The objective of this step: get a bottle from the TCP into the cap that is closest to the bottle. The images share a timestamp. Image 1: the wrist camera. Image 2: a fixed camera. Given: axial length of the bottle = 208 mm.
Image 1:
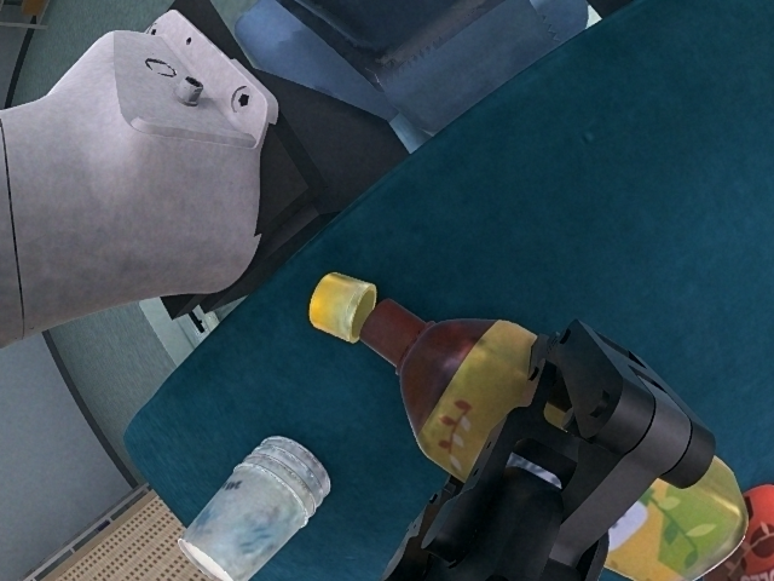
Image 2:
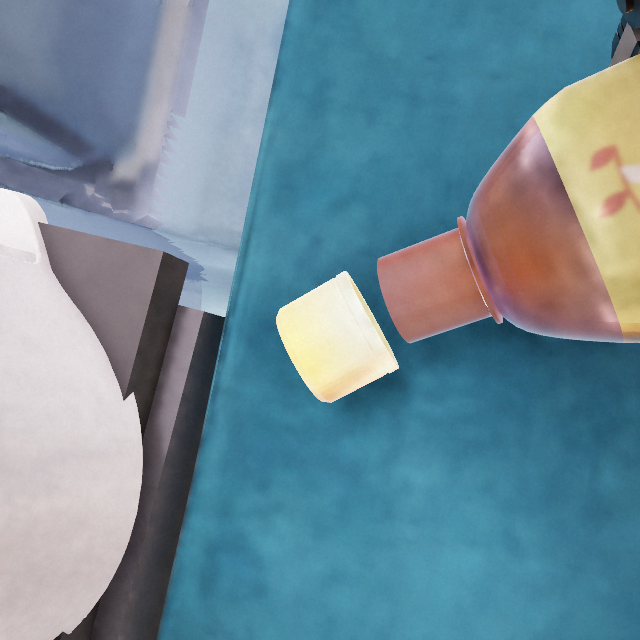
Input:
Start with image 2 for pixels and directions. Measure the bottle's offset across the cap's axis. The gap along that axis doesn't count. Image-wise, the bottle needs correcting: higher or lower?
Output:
Lower
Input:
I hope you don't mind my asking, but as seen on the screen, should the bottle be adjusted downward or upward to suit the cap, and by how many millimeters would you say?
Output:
Downward, 1.5 mm
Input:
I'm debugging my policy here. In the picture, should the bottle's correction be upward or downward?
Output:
Downward
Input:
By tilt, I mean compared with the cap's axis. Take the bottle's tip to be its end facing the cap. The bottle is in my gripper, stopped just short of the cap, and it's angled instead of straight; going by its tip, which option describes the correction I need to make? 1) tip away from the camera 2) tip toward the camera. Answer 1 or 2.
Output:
2
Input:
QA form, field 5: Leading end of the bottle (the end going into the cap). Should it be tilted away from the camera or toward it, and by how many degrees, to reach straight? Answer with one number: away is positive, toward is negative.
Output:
-12°
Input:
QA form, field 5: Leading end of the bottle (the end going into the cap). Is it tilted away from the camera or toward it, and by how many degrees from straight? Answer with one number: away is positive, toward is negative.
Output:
12°
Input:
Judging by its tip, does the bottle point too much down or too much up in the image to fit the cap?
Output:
up
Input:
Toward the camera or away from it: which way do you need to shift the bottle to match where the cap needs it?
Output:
Away
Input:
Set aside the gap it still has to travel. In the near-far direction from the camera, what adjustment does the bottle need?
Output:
Move it farther from the camera.
